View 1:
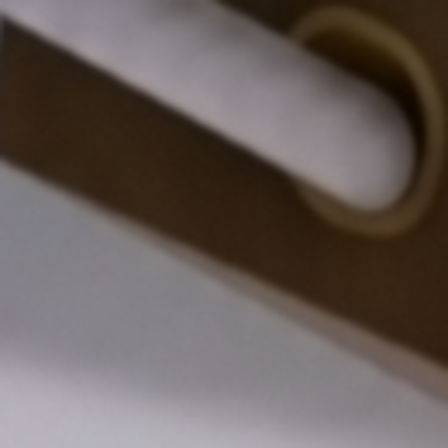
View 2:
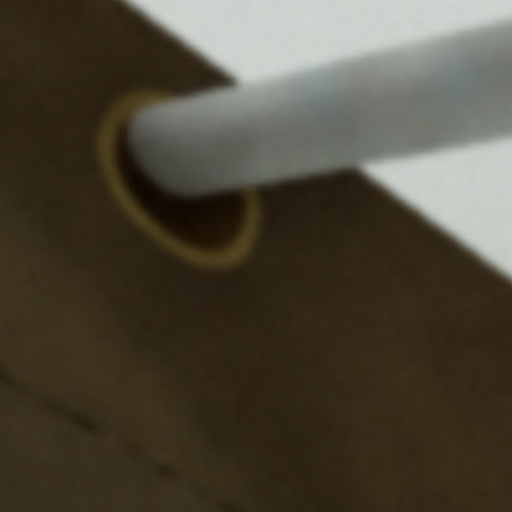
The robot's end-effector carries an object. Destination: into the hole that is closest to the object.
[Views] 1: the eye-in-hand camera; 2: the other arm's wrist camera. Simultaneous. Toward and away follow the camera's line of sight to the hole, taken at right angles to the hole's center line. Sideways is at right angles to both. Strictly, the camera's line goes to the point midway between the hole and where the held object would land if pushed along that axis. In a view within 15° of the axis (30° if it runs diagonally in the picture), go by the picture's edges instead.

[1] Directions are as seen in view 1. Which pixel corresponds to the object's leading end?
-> [365, 147]
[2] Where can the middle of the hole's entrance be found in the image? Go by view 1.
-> [353, 116]
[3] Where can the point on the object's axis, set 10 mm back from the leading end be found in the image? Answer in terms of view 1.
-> [246, 82]
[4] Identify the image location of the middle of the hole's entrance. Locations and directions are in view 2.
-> [182, 180]
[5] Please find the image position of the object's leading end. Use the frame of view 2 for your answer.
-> [173, 150]
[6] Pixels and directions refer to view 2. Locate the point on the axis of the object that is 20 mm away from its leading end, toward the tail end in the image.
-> [332, 115]
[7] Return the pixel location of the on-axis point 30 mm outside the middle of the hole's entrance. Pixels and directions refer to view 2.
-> [421, 126]
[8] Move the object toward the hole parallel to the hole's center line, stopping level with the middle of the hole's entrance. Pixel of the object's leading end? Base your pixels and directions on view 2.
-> [169, 151]
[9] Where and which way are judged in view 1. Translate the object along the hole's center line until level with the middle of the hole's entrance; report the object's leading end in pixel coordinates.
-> [371, 150]
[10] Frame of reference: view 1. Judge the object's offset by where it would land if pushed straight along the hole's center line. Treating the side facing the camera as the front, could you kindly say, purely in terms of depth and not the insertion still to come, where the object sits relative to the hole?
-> In front of it
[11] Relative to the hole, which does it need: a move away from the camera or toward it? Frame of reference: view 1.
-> away
